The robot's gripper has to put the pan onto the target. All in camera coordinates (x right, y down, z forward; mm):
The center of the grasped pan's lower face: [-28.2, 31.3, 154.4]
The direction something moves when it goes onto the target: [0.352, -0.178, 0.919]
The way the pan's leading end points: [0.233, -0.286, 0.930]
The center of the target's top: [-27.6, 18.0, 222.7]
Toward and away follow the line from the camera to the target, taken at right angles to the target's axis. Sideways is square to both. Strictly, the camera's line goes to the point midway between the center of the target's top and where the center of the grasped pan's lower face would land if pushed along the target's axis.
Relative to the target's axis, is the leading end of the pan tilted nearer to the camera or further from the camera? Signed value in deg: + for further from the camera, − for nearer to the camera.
2.5
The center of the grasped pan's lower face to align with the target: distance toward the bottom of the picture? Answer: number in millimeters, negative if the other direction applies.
-13.4
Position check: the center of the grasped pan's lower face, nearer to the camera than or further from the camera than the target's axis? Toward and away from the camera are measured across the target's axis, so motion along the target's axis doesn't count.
Nearer
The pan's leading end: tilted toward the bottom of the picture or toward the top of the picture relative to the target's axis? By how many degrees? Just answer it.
Up, 8.9°
